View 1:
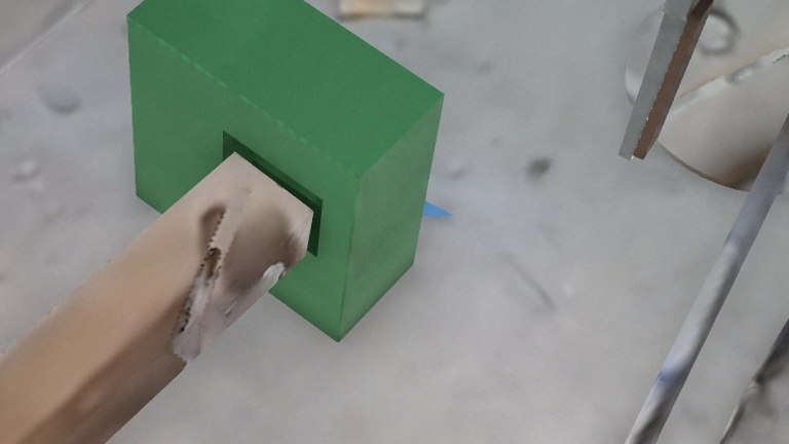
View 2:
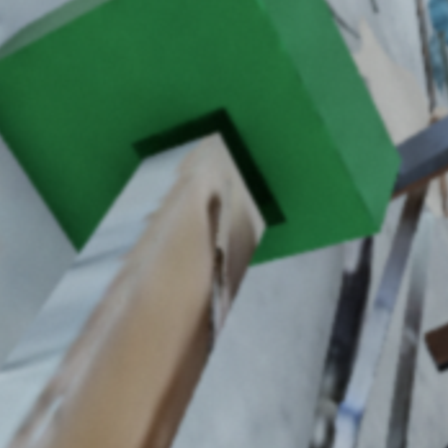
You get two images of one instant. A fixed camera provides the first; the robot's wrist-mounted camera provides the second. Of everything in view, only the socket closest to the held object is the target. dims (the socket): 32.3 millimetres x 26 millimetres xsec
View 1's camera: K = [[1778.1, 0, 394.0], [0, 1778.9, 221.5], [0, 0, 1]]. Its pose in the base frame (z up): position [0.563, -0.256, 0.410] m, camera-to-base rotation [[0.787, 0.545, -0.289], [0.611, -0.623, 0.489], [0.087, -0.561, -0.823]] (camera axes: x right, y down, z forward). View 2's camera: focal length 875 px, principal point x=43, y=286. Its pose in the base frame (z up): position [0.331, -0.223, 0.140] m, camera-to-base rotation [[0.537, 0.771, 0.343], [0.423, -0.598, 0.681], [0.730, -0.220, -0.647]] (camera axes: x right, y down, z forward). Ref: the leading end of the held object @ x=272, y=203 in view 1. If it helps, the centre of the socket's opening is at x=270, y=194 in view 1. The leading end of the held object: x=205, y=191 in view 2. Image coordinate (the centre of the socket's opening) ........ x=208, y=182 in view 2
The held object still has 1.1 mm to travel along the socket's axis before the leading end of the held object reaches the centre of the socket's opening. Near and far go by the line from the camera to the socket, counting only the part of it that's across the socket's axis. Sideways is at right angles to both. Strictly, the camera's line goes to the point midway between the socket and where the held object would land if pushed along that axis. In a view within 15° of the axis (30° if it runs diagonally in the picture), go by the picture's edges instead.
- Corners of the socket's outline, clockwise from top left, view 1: x=223, y=129, x=322, y=200, x=317, y=257, x=221, y=189
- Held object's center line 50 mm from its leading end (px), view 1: x=130, y=322
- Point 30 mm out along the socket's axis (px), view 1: x=191, y=269
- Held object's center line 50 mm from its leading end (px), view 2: x=131, y=311
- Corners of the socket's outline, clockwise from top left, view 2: x=130, y=143, x=224, y=106, x=287, y=221, x=194, y=248
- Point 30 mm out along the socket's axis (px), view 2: x=166, y=254
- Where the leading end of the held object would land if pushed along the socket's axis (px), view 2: x=206, y=188
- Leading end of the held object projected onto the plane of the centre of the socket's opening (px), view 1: x=274, y=200
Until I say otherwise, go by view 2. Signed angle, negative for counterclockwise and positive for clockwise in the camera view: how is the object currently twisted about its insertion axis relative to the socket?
2°
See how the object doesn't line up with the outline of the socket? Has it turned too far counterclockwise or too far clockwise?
clockwise
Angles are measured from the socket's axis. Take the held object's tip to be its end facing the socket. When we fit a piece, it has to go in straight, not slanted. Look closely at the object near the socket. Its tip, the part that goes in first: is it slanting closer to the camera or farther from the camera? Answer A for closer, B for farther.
B
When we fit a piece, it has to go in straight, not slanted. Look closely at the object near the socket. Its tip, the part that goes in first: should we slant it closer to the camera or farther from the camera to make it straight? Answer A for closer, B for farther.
A
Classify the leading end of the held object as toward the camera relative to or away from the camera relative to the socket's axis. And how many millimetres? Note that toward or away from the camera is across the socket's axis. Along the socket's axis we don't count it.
Away, 1.8 mm
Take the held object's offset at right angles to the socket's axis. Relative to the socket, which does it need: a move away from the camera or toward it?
toward
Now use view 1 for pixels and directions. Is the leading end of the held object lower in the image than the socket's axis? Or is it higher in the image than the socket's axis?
Lower
